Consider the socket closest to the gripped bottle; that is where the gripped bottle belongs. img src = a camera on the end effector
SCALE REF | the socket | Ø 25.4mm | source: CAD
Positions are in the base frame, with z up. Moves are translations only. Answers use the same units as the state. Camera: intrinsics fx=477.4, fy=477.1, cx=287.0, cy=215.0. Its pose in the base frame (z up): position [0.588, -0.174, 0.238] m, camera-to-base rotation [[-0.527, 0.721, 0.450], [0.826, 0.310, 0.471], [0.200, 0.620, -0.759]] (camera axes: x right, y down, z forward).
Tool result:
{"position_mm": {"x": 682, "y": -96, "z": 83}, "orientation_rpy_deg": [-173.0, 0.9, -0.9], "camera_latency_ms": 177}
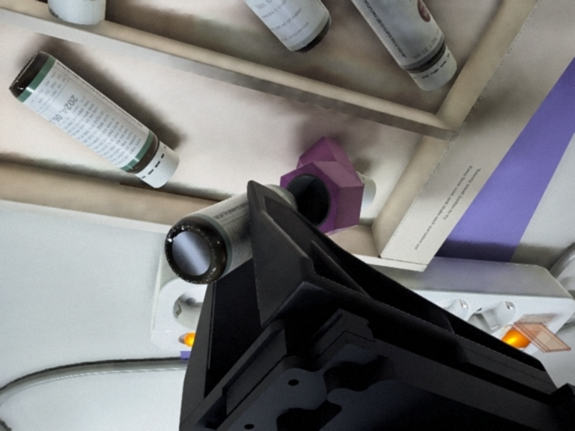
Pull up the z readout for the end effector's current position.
83 mm

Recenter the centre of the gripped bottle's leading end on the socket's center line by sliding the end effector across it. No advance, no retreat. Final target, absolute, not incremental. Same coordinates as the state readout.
{"x": 681, "y": -96, "z": 83}

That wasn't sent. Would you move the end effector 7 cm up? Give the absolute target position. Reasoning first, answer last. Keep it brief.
Now at {"x": 682, "y": -96, "z": 83}
Move by {"x": 0, "y": 0, "z": 70}
x: 682 + 0 = 682
y: -96 + 0 = -96
z: 83 + 70 = 153
Final answer: {"x": 682, "y": -96, "z": 153}
